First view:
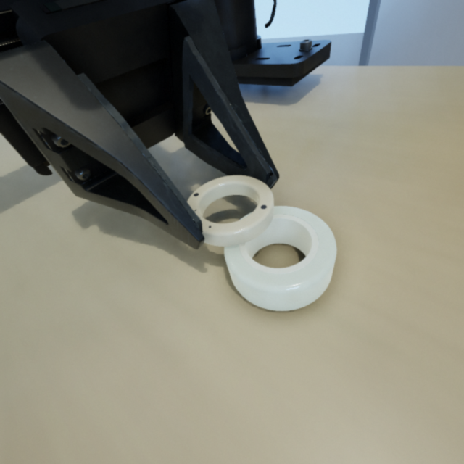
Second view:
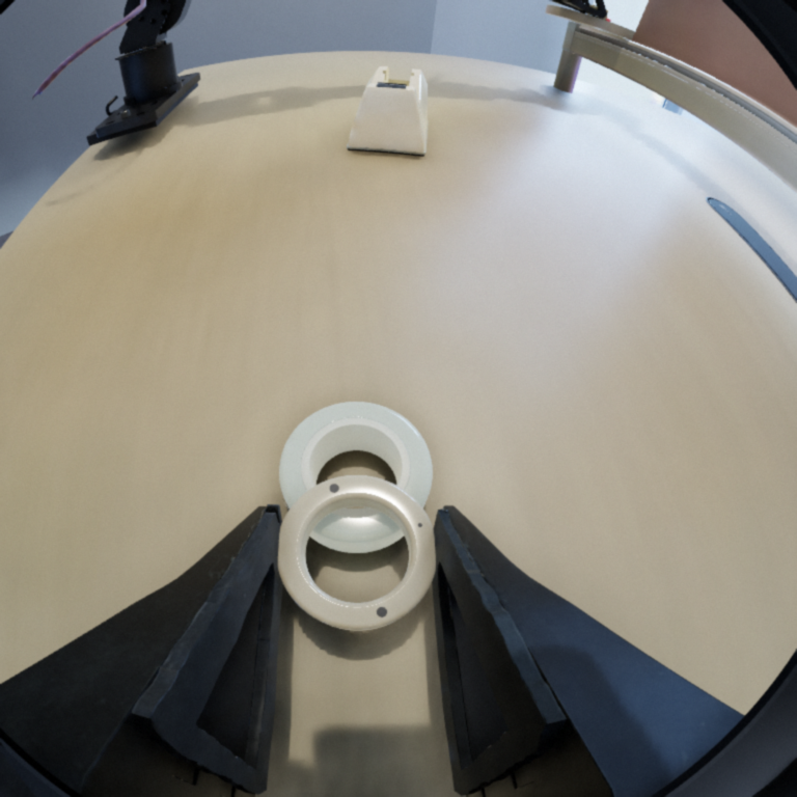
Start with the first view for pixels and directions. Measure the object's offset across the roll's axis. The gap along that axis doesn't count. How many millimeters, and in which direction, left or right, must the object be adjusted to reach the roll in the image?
18 mm, right
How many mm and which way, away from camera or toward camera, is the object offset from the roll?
19 mm away from the camera.
